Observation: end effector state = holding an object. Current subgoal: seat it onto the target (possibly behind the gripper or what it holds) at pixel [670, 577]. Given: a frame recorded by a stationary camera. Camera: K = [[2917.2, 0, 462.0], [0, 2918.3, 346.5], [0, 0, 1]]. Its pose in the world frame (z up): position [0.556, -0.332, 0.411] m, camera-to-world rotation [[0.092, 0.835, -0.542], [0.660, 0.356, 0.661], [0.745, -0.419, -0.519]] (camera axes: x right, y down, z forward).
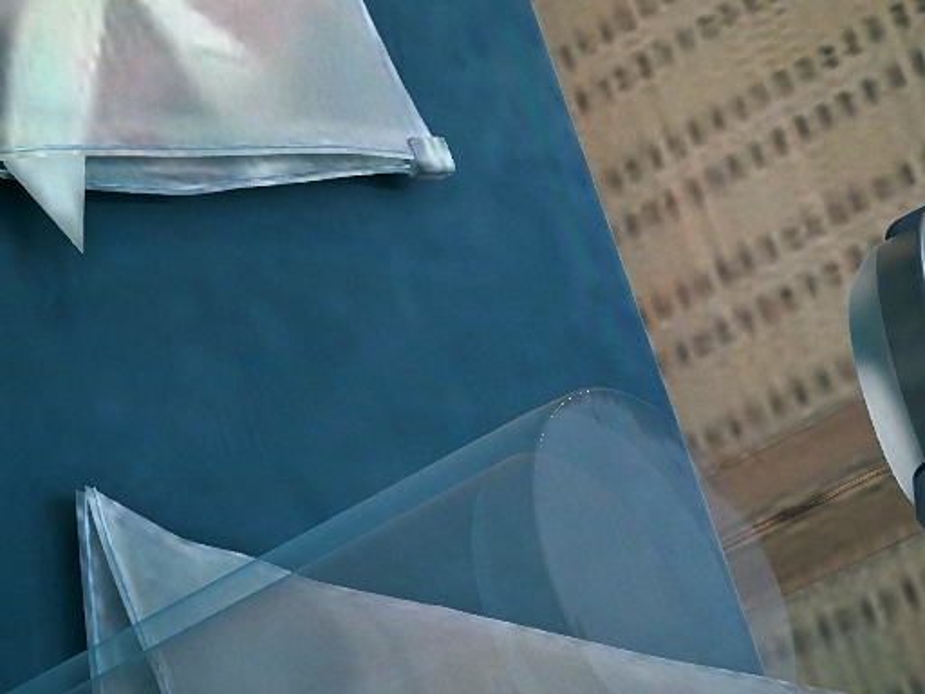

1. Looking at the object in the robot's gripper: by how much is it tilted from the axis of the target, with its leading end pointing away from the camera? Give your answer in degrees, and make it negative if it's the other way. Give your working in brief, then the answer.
If it were straight, the object would be seen about 66° from end-on
It's seen about 79° from end-on
Its rear end leans 79 - 66 = 13° farther from the camera, so its leading end points closer to the camera
Answer: -13
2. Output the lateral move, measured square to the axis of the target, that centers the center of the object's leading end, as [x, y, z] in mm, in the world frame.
[18.1, -8.8, 0.0]
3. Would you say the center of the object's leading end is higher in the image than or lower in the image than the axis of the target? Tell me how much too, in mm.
higher, 10.3 mm
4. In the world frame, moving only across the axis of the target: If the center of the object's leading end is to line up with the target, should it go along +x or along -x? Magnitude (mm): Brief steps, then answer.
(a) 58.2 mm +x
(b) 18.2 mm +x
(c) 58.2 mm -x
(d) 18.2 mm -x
Move down in the image ≈ 10.3 mm, along [0.84, 0.55, 0.00]
Move farther from the camera ≈ -17.3 mm, along [-0.55, 0.84, 0.00]
x: 10.3 × 0.84 + -17.3 × -0.55 = 18.2 mm
Answer: b
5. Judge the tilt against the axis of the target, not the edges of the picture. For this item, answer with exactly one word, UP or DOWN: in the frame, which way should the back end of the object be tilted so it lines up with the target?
UP
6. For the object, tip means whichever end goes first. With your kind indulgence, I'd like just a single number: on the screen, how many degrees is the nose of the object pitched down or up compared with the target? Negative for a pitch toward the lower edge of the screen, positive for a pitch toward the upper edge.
+10°
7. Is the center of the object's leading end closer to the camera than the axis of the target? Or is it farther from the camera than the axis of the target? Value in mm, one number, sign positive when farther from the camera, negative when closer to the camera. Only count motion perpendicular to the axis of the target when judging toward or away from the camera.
17.3
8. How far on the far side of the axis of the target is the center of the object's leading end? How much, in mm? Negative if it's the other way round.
17.3
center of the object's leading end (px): (886, 397)
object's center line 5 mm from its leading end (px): (916, 388)
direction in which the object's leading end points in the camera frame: [-0.91, 0.29, 0.31]
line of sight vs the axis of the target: 60°
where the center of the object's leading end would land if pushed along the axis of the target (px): (689, 496)
